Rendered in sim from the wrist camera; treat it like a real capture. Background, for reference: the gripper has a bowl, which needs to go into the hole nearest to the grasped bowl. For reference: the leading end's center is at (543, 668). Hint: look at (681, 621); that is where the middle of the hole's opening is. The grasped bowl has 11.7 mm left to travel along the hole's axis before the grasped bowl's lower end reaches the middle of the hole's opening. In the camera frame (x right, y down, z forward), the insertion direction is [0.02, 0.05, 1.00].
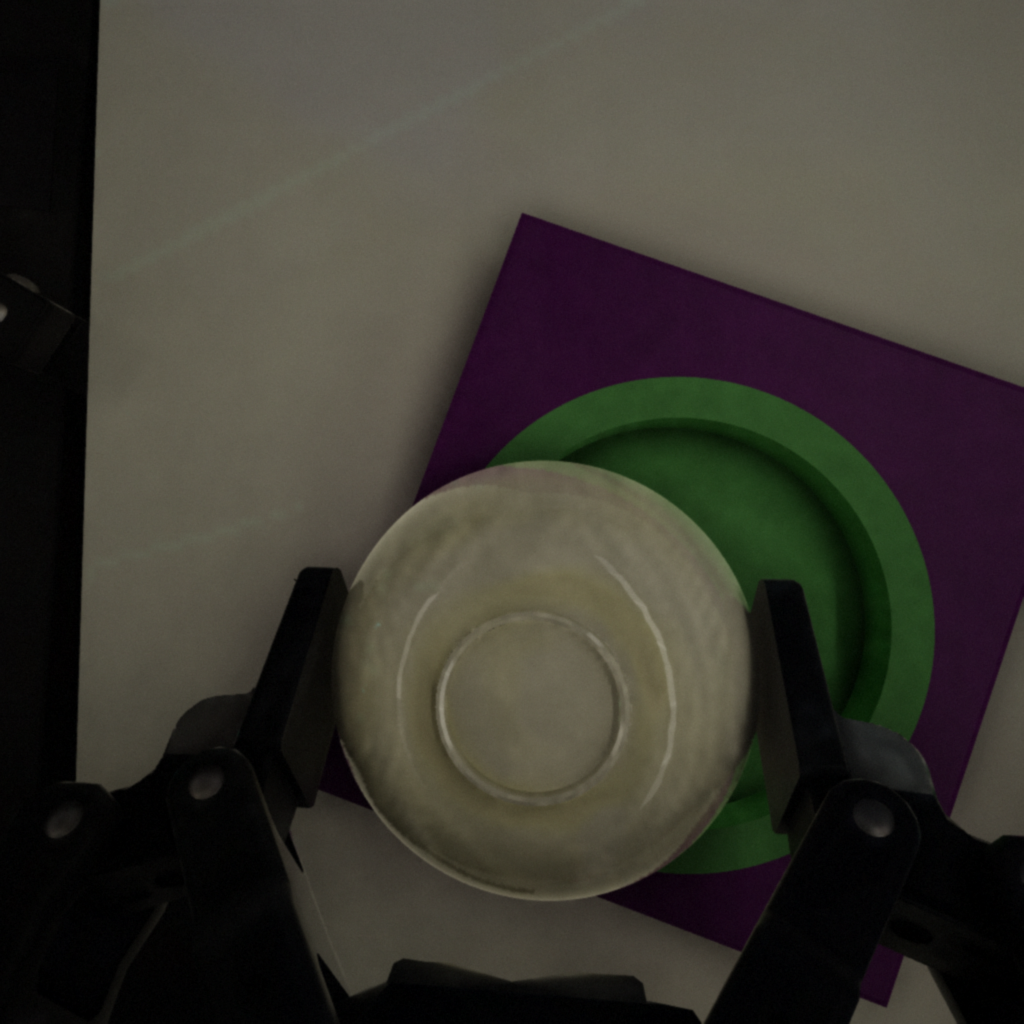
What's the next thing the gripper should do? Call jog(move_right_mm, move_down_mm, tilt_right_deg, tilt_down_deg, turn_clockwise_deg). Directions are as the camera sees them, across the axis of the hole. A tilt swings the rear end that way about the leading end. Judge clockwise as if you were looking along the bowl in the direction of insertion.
jog(29.1, -8.0, 4, 1, 0)
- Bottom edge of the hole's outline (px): (684, 834)
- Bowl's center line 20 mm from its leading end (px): (537, 684)
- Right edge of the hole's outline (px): (891, 621)
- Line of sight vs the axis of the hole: 12°
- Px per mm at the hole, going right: 4.8
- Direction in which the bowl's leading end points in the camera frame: [0.09, 0.06, 0.99]
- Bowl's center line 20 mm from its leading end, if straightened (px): (546, 686)
